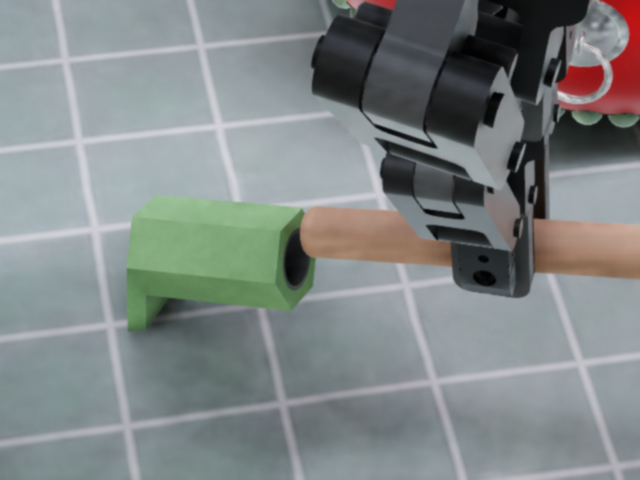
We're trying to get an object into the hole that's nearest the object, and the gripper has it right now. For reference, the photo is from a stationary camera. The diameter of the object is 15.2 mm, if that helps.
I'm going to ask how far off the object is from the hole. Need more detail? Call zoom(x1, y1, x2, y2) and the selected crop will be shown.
zoom(230, 140, 400, 310)
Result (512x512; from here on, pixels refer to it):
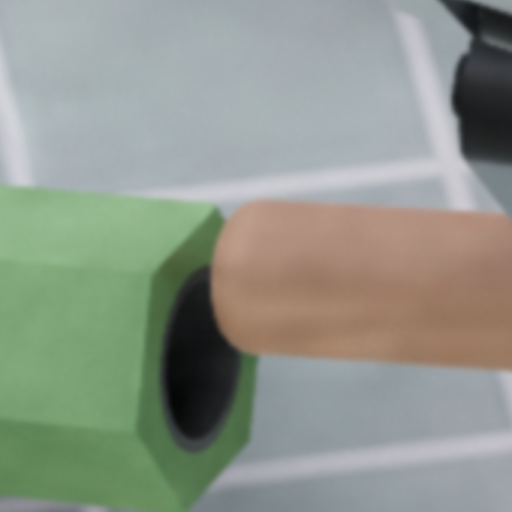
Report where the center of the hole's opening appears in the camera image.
(201, 359)
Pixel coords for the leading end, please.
(228, 274)
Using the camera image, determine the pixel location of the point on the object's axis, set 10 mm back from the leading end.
(325, 280)
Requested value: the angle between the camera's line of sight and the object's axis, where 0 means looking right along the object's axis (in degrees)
70
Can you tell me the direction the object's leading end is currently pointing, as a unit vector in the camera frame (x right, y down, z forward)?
[-0.94, -0.06, 0.33]
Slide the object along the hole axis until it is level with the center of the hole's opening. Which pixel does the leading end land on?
(185, 270)
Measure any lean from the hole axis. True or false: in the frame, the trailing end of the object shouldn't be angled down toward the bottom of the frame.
False
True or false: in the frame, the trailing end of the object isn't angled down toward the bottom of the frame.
True
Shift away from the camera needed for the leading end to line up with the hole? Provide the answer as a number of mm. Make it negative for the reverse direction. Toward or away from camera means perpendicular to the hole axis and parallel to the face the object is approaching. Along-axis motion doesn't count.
5.5
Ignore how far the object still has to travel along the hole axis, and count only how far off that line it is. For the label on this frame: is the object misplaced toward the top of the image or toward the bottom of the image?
Top
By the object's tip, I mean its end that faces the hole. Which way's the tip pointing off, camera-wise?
Toward the camera.
